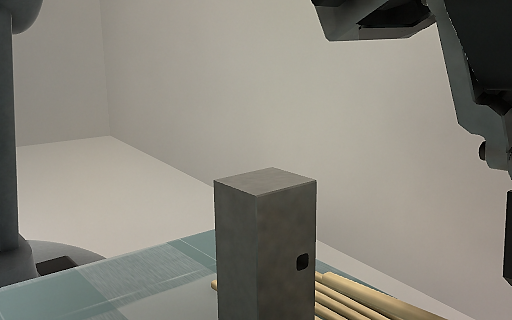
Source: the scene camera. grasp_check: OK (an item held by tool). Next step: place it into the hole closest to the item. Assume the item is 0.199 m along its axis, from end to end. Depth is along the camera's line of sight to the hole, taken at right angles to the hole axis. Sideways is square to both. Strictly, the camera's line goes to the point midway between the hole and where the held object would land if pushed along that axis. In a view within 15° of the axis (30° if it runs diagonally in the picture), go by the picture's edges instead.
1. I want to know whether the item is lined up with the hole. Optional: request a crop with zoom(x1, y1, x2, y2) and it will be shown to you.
zoom(250, 190, 380, 320)
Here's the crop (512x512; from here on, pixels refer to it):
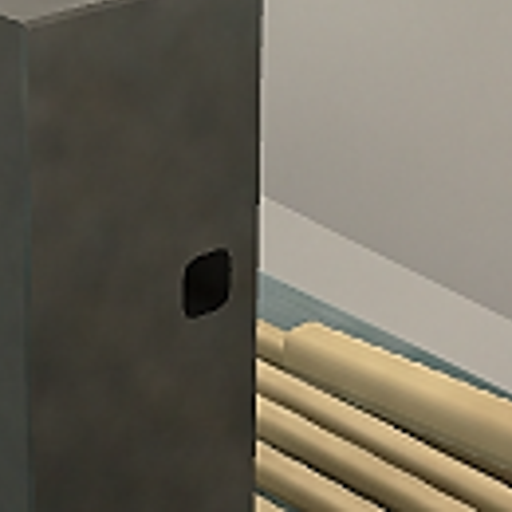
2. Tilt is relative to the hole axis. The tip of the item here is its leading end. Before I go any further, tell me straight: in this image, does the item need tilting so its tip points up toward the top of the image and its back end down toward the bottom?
Yes
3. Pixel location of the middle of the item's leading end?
x=298, y=346
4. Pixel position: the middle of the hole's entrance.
x=207, y=283
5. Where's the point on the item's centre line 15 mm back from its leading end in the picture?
x=399, y=389
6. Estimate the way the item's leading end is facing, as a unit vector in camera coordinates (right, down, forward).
[-0.63, -0.13, 0.77]
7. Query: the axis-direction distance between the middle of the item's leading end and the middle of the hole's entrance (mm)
18
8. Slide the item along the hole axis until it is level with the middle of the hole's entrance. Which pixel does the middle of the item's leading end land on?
x=191, y=294
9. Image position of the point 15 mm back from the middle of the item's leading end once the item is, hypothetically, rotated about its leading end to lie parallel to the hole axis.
x=399, y=395
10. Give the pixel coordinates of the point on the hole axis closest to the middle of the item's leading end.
x=313, y=334
